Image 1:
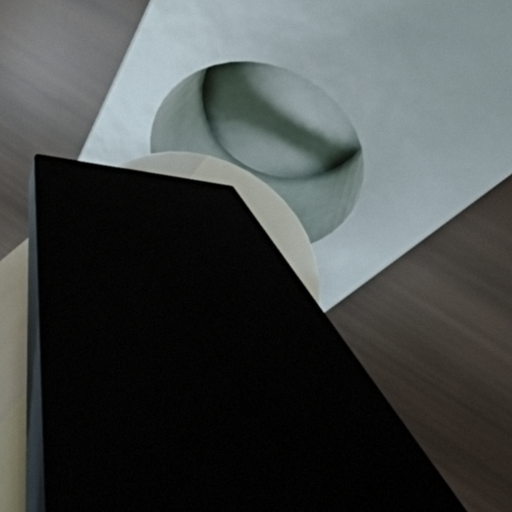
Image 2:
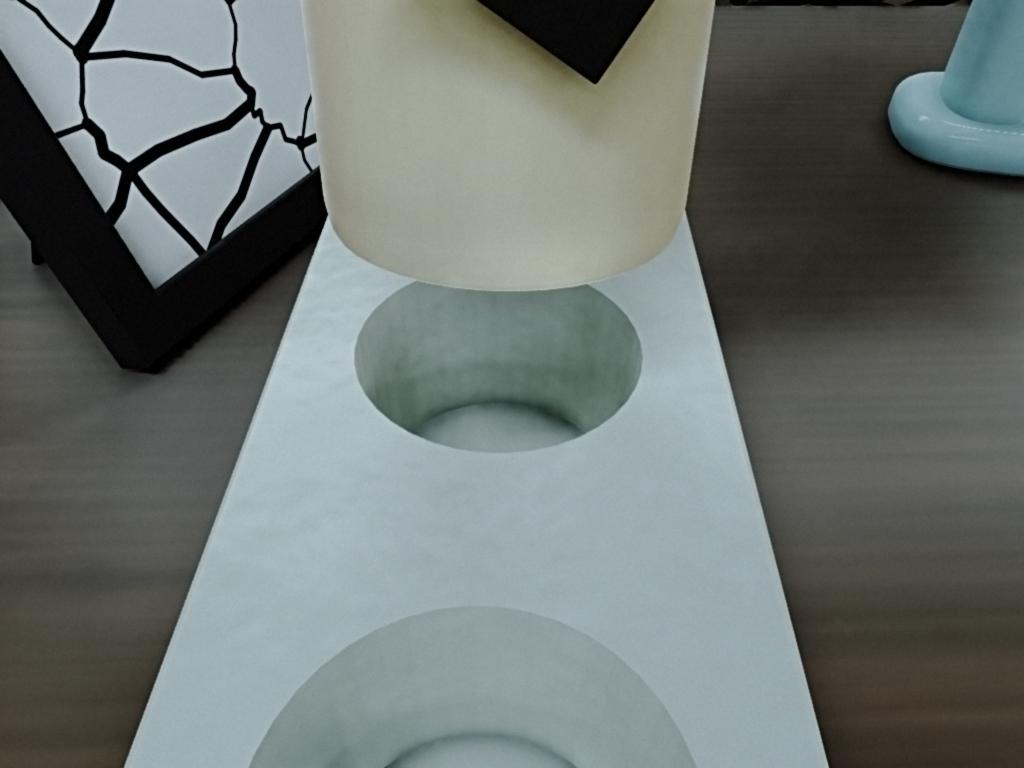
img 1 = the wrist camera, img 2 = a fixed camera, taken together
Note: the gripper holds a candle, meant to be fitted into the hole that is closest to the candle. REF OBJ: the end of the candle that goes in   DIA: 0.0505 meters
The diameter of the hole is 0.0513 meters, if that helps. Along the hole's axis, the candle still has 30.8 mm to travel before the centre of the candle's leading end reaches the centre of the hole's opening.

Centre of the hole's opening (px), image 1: (246, 165)
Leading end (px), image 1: (189, 262)
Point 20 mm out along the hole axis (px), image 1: (220, 209)
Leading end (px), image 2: (505, 219)
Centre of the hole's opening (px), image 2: (498, 345)
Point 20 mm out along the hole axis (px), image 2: (499, 252)
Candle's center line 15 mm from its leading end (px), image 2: (506, 113)
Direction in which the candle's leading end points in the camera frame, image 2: [-0.02, 0.84, 0.55]
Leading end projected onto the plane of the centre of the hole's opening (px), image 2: (503, 374)
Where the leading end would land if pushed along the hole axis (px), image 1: (233, 187)
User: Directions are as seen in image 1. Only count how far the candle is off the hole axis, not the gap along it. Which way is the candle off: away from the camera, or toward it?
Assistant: away
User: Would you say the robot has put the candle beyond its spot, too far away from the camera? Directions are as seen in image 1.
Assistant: Yes
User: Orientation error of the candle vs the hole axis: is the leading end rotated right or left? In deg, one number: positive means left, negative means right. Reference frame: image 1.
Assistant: 1
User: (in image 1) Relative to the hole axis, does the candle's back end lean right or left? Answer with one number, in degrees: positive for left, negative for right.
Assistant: -1
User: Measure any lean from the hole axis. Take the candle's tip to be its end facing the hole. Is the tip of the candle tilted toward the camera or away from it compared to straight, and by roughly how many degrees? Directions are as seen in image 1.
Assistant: Away from the camera, 10°
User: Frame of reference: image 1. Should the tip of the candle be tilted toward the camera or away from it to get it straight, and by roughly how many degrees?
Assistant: Toward the camera, 10°
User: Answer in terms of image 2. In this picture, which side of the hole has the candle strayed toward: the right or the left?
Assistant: It has strayed toward the right.
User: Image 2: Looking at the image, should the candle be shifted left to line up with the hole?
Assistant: Yes
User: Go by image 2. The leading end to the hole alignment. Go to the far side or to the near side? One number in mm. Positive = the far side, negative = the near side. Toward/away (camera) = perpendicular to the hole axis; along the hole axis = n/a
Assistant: 8
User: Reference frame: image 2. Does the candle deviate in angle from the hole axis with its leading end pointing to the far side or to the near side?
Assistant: Near side
